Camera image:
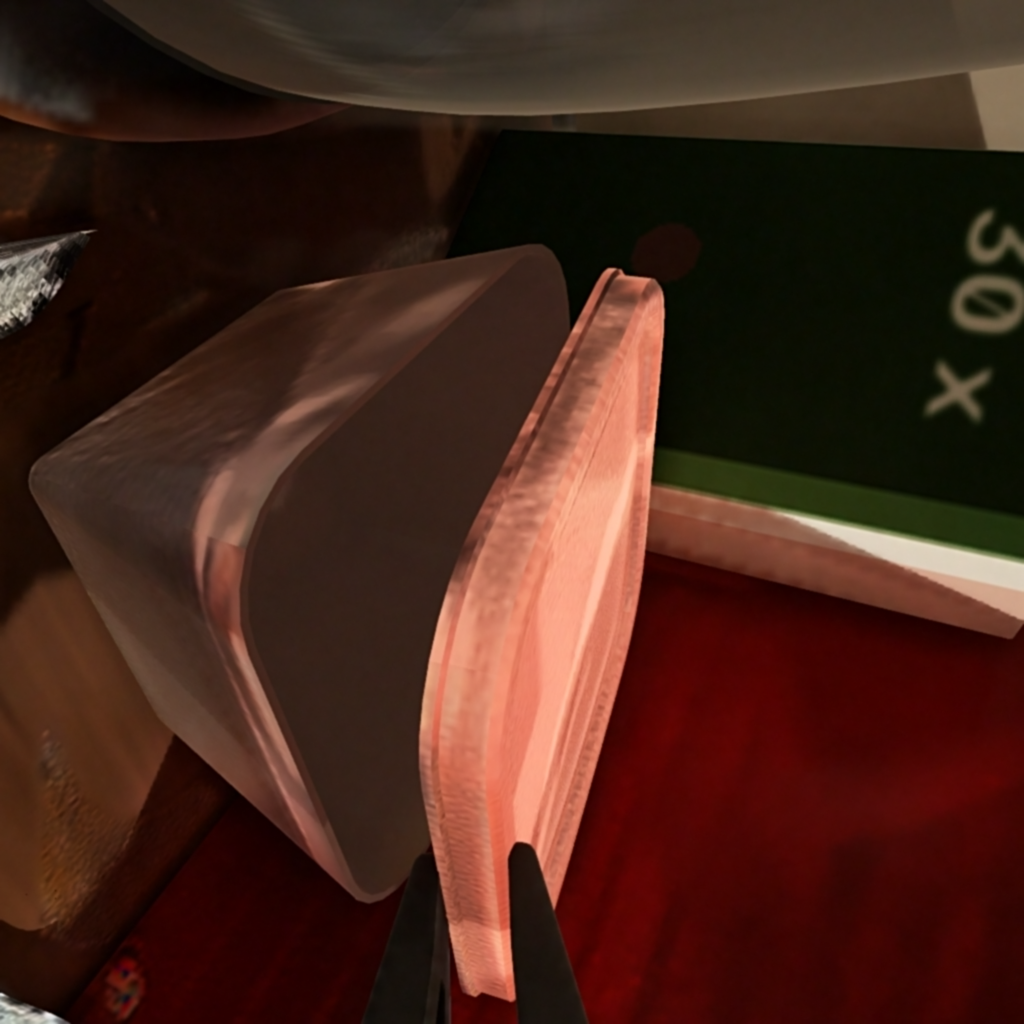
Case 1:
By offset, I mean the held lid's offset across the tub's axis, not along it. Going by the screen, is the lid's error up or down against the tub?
The error is down on the screen.

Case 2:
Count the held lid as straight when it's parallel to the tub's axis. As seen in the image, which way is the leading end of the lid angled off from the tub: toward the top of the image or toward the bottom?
bottom

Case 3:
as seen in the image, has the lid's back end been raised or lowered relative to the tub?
it's been raised.

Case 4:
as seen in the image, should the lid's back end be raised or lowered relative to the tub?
it should be lowered.

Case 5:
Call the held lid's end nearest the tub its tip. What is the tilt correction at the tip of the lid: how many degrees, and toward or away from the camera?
9.0° away from the camera

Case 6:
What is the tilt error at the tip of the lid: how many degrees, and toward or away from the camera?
9.0° toward the camera

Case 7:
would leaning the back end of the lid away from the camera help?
no

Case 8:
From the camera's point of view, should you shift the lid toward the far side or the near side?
The near side
